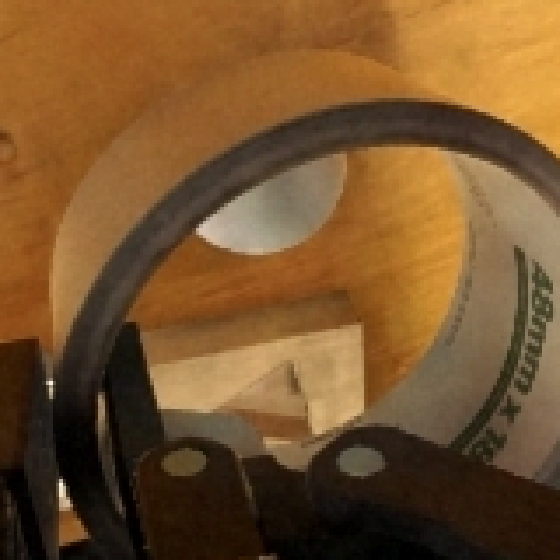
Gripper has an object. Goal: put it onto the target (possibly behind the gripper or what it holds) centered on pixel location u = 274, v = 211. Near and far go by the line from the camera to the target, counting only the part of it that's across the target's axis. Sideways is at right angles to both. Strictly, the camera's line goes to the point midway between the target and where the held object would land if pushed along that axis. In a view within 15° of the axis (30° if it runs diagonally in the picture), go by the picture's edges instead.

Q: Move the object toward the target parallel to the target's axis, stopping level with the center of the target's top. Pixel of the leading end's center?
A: [272, 241]
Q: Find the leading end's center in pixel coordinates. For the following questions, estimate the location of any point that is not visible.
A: [286, 281]
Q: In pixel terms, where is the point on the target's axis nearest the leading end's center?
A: [289, 250]
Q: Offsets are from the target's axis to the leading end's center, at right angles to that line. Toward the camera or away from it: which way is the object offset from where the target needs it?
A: Away
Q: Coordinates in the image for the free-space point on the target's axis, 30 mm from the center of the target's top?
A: [309, 303]
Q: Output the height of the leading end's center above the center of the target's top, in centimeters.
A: 1.39 cm
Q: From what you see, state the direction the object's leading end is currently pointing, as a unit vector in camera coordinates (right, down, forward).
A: [-0.14, -0.29, 0.95]
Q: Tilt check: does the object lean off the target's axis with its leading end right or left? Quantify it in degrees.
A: left, 7°
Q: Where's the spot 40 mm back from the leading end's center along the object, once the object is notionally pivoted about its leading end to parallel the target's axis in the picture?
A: [338, 429]
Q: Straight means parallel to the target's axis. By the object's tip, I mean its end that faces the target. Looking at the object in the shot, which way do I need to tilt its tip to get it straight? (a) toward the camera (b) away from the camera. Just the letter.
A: a
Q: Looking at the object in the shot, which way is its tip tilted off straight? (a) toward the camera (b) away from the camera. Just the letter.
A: b
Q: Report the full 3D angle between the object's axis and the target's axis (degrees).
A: 14°
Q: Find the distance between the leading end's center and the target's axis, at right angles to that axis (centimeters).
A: 0.75 cm
